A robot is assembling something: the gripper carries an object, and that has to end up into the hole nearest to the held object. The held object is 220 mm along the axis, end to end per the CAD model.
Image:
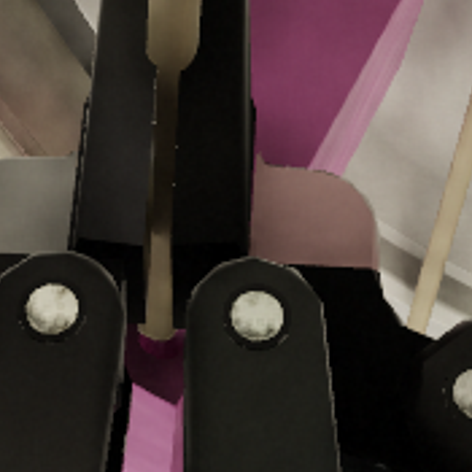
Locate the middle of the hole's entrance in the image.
(163, 335)
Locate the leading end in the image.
(158, 327)
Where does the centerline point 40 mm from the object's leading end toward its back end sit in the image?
(171, 62)
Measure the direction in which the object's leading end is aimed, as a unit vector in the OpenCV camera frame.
[-0.05, 0.78, 0.62]
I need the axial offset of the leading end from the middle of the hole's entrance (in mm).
1.3 mm
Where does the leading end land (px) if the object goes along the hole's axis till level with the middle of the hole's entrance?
(158, 331)
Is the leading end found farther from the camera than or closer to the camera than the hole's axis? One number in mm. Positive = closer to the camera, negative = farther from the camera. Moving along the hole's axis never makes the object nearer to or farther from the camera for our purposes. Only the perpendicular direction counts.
-0.6
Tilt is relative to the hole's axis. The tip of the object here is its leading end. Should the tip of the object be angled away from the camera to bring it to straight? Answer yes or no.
yes
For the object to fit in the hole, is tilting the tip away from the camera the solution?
Yes
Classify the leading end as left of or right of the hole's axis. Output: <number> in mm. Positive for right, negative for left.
-0.6
